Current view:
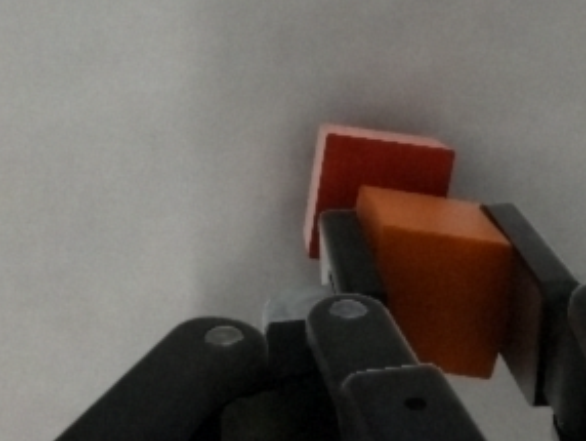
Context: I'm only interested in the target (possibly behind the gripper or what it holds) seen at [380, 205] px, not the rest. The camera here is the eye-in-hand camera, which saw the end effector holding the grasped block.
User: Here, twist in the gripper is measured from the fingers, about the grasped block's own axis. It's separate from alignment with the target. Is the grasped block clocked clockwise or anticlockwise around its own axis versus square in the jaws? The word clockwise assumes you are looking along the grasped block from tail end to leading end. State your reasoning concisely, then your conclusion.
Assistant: Across its leading end, its midline runs from (345, 245) to (472, 264)
Square in the fingers, that would run from (344, 258) to (474, 252)
So it's rolled about 12° clockwise
=> Clockwise
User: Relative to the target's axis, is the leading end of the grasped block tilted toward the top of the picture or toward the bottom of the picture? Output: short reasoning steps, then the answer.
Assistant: Leading end at (409, 255)
20 mm back along its center line: (431, 294)
If it were straight, that would be at (427, 280)
The difference has a component of 13.7 px toward the bottom of the picture
At about 5.48 px/mm, that's 13.7 / 5.48 = 2.5 mm
Its tail end leans asin(2.5 / 20) = 7° that way, so its leading end points toward the top of the picture
=> Up
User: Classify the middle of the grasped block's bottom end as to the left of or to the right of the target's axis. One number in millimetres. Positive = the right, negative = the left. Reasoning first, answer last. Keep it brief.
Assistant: Leading end at (409, 255), target at (380, 205)
Gap along the axis ≈ 3.2 mm
Pushed straight on, it lands at (406, 251)
Its miss has a component of 28.1 px to the right
Scale that way ≈ 5.03 px/mm
Offset = 28.1 / 5.03 = 5.6 mm
=> 5.6
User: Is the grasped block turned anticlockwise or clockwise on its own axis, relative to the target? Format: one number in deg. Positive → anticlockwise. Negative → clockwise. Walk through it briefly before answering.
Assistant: Across its leading end, its midline runs from (345, 245) to (472, 264)
Matched to the target, that would run from (345, 247) to (472, 262)
So it's rolled about 2° clockwise
=> -2
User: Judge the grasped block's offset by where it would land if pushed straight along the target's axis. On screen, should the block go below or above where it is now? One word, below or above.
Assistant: above
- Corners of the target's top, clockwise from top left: (326, 132), (457, 149), (433, 276), (306, 259)
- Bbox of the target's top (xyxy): [306, 132, 457, 276]
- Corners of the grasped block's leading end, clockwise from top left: (359, 183), (489, 203), (455, 322), (332, 304)
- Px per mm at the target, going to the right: 5.1
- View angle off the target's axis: 12°
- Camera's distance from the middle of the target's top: 18.0 cm
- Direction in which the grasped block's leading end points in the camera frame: [0.00, -0.37, 0.93]
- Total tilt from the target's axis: 8°
